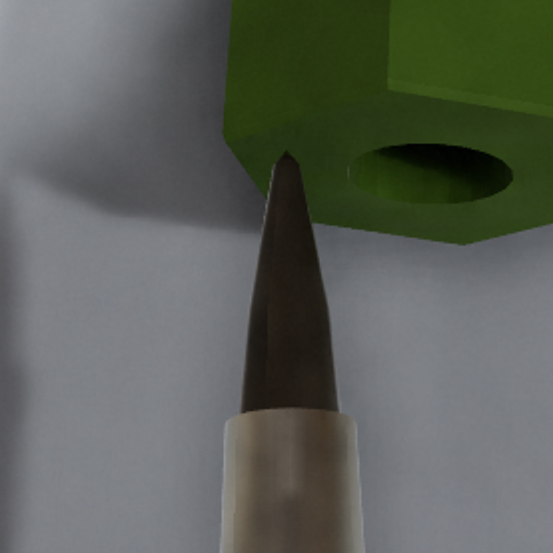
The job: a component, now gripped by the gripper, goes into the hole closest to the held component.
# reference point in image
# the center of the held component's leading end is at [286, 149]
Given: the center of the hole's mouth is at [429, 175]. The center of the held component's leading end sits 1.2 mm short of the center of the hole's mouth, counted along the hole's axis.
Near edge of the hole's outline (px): [433, 143]
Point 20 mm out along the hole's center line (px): [421, 489]
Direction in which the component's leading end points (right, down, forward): [0.00, -0.92, 0.39]
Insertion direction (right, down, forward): [0.06, -0.91, 0.40]
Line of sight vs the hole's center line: 68°
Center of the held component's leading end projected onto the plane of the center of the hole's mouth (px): [287, 131]
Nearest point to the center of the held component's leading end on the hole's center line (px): [429, 192]
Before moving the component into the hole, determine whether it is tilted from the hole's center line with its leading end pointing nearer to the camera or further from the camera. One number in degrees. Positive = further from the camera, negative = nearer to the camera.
-1
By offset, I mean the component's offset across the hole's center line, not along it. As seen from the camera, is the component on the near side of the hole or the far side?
near
